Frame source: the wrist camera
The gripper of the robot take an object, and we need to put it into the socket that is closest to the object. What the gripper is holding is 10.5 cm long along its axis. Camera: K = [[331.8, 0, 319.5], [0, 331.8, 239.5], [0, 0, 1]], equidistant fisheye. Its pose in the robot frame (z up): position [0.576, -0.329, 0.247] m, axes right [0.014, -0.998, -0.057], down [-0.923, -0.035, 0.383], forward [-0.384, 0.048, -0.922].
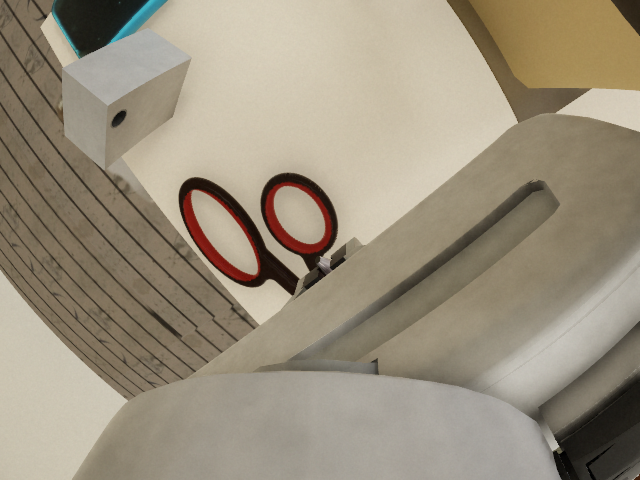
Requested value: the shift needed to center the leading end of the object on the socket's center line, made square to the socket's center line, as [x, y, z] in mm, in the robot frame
[-4.1, 3.2, -0.8]
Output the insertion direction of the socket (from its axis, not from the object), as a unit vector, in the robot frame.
[0.62, 0.79, 0.00]
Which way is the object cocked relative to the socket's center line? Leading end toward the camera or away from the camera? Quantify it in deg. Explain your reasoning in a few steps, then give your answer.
If it were straight, the object would be seen about 103° from end-on
It's seen about 133° from end-on
Its tail end leans 133 - 103 = 30° away from the camera, so its leading end points toward the camera
Answer: toward, 30 degrees
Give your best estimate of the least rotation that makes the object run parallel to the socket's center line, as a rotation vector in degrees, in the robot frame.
[-22, 18, 9]
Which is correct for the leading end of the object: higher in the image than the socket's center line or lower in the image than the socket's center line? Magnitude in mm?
higher, 4.4 mm
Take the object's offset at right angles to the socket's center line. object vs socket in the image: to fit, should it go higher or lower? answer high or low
low
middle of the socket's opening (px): (118, 118)
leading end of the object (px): (317, 259)
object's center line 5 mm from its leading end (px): (324, 263)
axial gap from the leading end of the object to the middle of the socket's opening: 116.0 mm
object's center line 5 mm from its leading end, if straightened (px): (326, 265)
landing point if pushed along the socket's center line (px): (122, 109)
